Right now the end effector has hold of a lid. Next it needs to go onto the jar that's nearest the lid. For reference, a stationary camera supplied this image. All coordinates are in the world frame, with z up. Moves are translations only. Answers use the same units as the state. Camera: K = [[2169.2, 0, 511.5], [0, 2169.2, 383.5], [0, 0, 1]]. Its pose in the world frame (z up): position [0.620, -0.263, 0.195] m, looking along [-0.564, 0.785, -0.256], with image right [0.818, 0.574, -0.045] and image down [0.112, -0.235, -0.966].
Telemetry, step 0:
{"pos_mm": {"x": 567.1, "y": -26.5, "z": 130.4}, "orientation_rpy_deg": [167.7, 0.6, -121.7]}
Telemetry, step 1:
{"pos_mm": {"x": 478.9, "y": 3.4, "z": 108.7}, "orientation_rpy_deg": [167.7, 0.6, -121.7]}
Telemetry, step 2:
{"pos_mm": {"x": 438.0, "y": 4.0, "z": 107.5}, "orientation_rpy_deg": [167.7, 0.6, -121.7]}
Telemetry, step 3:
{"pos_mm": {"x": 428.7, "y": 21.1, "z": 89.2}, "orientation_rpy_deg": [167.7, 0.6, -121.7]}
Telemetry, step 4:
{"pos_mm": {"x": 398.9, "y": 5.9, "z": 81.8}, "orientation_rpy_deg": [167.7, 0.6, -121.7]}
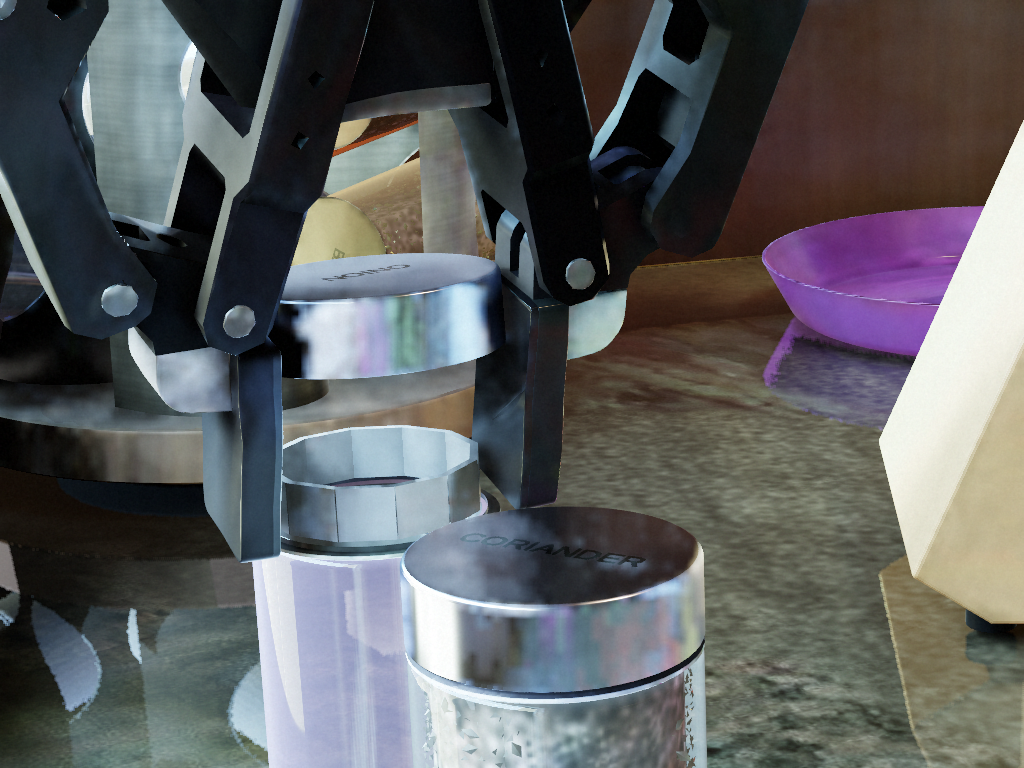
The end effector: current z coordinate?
81.8
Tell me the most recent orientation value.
[167.7, 0.6, -121.7]
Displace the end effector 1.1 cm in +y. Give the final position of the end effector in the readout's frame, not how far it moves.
{"x": 398.9, "y": 16.9, "z": 81.8}
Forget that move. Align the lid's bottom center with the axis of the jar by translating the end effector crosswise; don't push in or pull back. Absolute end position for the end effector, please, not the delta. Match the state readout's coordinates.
{"x": 391.8, "y": 12.0, "z": 81.8}
